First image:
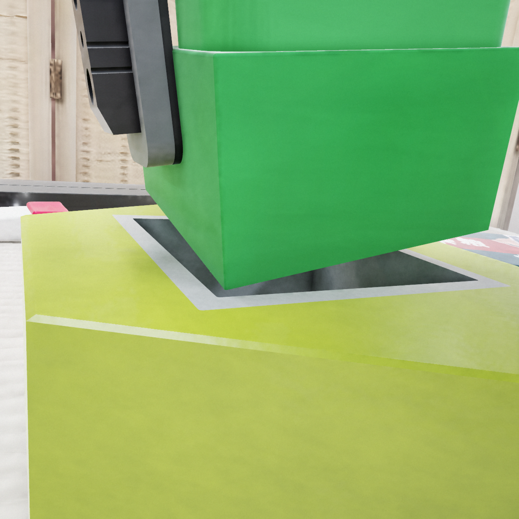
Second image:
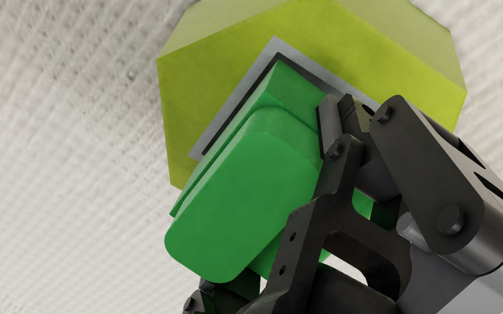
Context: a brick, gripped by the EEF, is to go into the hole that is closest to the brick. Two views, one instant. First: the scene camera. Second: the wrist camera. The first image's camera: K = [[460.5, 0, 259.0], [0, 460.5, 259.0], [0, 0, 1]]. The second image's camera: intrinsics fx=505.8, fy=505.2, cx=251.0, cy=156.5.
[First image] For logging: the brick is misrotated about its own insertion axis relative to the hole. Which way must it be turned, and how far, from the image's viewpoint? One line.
counterclockwise 2 degrees
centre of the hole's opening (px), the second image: [299, 145]
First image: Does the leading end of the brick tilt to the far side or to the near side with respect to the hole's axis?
far side
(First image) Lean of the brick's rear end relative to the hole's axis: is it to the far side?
no
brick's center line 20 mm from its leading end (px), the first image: [299, 125]
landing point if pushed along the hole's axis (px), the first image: [291, 246]
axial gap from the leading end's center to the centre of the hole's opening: 10.4 mm
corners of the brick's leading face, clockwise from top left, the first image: [145, 189], [334, 164], [489, 229], [224, 290]
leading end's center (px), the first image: [297, 206]
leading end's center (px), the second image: [294, 161]
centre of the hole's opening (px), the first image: [287, 246]
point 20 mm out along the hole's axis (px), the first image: [297, 167]
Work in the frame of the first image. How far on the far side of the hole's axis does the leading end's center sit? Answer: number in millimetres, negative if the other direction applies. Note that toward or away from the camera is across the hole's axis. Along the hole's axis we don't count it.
-0.2
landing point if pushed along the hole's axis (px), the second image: [296, 145]
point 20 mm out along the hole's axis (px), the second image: [294, 176]
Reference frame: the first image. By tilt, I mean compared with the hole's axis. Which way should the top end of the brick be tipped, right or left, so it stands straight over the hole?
It should be tipped right.
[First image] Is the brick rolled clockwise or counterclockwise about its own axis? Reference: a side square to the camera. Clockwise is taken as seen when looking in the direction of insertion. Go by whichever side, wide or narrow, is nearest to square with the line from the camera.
counterclockwise
